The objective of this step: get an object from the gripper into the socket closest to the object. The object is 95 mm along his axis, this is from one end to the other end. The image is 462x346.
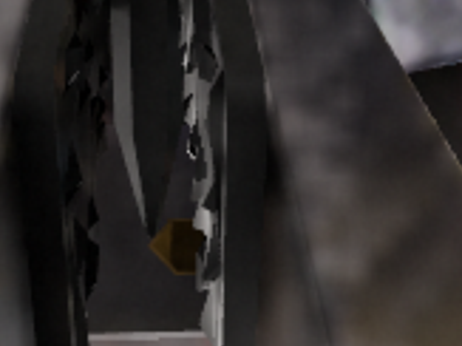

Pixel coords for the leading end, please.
[151, 236]
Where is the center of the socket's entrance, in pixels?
[196, 244]
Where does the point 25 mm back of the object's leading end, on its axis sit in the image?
[146, 27]
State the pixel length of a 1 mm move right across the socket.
8.4
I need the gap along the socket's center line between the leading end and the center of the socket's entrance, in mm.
3.3 mm
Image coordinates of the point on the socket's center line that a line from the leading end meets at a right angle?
[196, 221]
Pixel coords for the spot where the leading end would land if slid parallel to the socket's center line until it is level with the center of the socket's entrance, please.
[151, 260]
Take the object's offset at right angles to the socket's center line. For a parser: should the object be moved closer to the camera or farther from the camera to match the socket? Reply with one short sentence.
It should be moved farther from the camera.
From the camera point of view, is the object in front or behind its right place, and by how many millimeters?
In front, 3.1 mm
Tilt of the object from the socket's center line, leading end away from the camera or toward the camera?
toward
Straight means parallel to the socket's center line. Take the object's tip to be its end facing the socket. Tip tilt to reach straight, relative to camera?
6° away from the camera.
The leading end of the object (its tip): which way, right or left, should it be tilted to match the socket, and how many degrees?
Left, 3°
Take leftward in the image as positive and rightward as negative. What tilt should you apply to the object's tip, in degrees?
3°
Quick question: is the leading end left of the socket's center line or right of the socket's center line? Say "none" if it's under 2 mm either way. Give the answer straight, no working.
left
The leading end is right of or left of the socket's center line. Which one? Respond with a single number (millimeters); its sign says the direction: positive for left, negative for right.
5.2
